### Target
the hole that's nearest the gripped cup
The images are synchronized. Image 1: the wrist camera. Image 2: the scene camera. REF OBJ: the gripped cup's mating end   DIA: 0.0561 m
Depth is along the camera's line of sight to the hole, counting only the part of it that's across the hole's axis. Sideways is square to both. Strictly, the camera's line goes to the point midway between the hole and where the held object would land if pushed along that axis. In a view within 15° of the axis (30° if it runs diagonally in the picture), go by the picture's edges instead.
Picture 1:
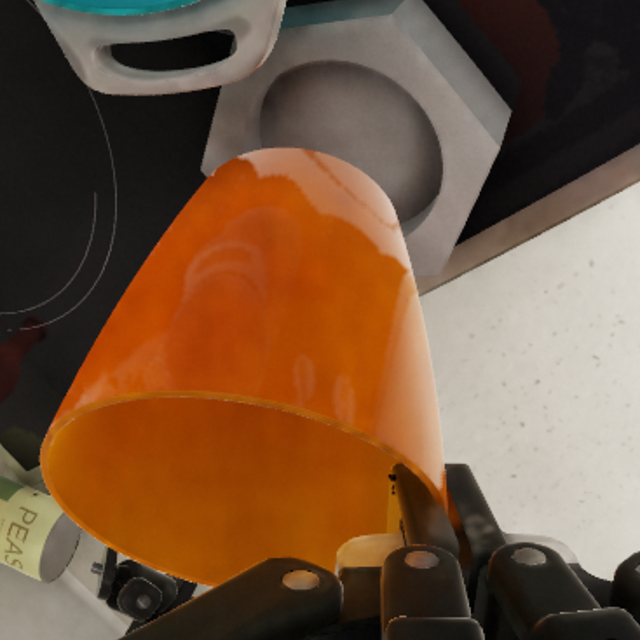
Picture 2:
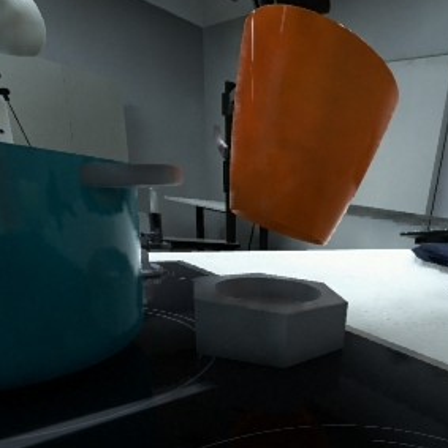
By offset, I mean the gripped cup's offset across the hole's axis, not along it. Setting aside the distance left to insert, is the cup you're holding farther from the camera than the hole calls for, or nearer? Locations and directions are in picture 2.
Nearer
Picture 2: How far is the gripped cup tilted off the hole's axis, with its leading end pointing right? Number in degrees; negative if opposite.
-14
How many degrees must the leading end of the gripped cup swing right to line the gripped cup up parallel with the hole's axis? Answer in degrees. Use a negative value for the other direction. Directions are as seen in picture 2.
14
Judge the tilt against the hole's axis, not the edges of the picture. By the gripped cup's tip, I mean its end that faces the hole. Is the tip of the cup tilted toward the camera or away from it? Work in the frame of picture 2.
toward
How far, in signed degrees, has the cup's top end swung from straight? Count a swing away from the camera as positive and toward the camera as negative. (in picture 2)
+11°
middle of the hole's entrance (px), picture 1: [340, 159]
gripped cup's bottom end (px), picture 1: [296, 226]
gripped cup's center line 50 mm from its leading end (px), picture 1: [262, 392]
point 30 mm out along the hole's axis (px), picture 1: [304, 209]
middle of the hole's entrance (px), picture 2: [270, 289]
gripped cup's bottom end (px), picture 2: [279, 228]
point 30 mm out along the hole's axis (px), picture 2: [272, 233]
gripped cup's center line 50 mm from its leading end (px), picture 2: [307, 131]
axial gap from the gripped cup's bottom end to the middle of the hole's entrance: 0.0326 m
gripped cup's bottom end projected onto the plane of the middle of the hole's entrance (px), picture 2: [276, 290]
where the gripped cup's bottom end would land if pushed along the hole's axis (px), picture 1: [335, 170]
